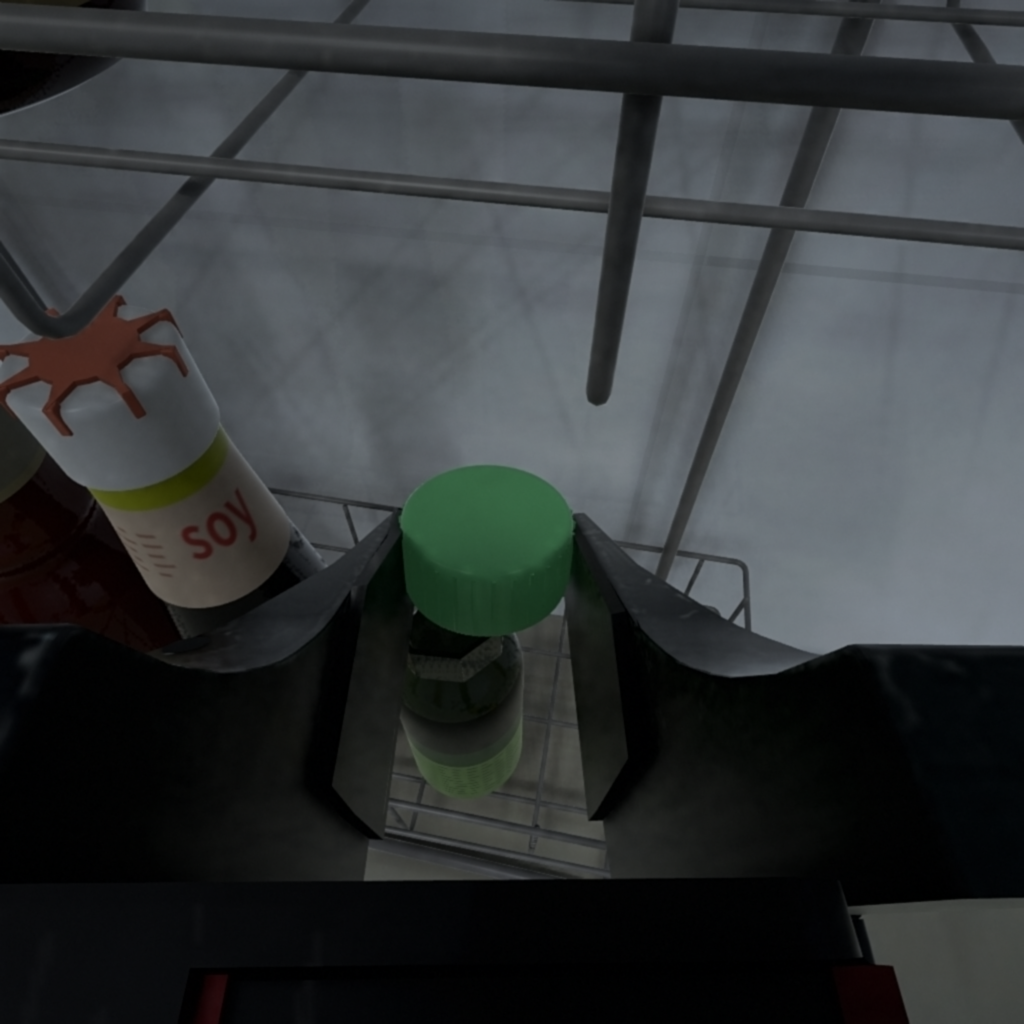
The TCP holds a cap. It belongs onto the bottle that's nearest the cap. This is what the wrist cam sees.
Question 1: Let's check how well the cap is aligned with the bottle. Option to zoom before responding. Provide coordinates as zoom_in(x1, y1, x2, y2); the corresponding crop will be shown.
zoom_in(300, 360, 680, 740)
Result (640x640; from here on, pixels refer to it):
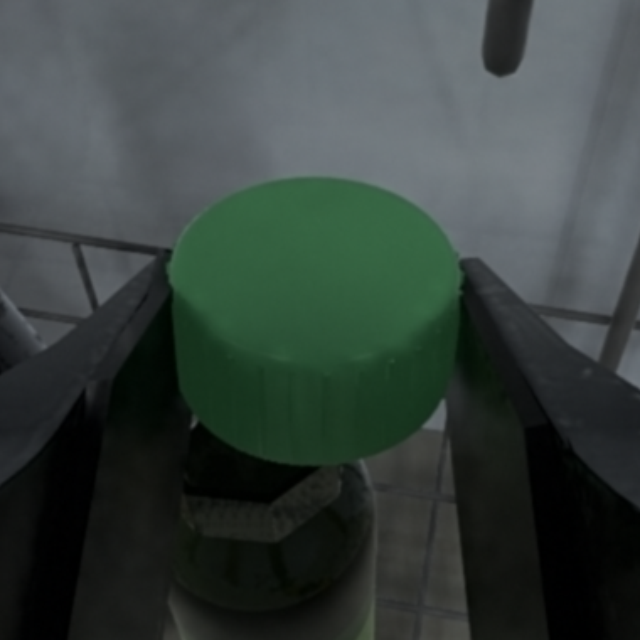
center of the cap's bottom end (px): [314, 358]
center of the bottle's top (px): [246, 406]
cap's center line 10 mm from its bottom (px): [315, 303]
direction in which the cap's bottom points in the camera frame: [-0.03, 0.77, 0.64]
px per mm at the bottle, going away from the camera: 6.0
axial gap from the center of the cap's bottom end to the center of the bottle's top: 16.5 mm
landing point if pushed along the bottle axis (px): [318, 416]

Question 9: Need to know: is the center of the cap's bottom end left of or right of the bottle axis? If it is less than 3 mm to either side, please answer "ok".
right

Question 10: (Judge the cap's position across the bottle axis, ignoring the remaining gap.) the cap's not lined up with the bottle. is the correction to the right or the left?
to the left

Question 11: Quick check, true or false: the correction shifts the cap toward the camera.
False

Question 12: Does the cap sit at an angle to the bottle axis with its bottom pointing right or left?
left

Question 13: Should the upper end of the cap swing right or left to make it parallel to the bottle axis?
left

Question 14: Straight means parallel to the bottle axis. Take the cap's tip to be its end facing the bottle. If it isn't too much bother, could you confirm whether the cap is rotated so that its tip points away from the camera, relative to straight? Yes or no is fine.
No

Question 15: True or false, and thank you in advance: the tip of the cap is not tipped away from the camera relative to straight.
True
